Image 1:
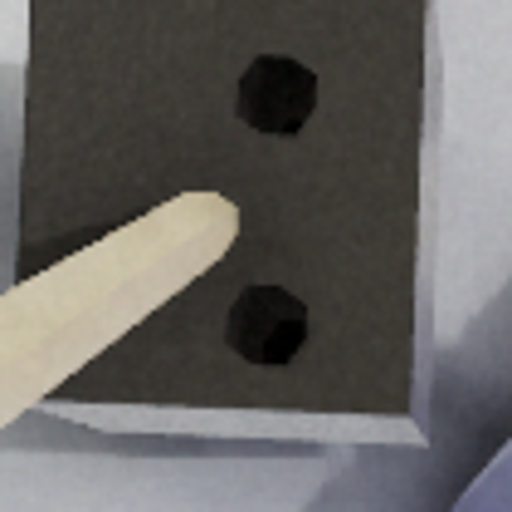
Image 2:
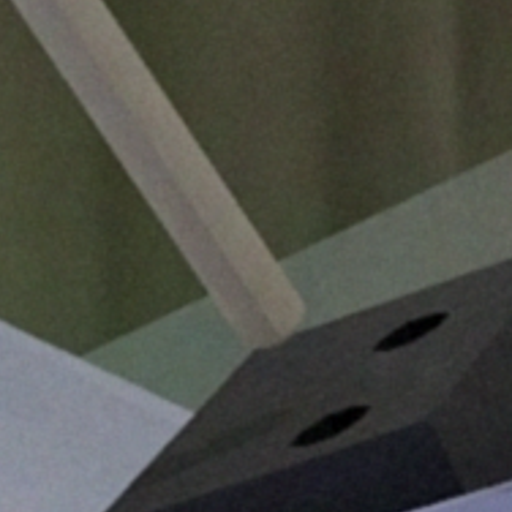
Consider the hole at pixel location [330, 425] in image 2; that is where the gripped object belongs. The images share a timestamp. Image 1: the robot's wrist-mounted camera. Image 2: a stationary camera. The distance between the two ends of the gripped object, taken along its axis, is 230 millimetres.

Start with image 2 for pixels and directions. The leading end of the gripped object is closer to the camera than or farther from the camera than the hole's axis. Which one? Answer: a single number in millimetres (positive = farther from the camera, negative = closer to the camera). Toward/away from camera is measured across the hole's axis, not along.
9.5

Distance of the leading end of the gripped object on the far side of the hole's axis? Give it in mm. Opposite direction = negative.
9.5

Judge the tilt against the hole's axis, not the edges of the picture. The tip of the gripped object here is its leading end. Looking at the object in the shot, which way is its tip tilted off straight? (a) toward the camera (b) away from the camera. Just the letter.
b

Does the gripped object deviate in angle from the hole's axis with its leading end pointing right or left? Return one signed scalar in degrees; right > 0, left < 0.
7

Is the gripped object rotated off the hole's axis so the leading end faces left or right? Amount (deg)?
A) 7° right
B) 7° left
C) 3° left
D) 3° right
A
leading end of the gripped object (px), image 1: (205, 223)
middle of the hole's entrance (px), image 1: (266, 325)
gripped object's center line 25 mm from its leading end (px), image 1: (163, 251)
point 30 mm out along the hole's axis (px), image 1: (233, 292)
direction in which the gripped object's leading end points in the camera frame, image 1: [0.23, -0.12, 0.97]
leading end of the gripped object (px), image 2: (279, 332)
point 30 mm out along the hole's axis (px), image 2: (178, 117)
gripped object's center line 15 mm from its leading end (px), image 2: (190, 198)
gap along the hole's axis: 7.3 mm
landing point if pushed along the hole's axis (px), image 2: (315, 404)
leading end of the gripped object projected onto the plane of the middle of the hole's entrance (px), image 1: (214, 233)
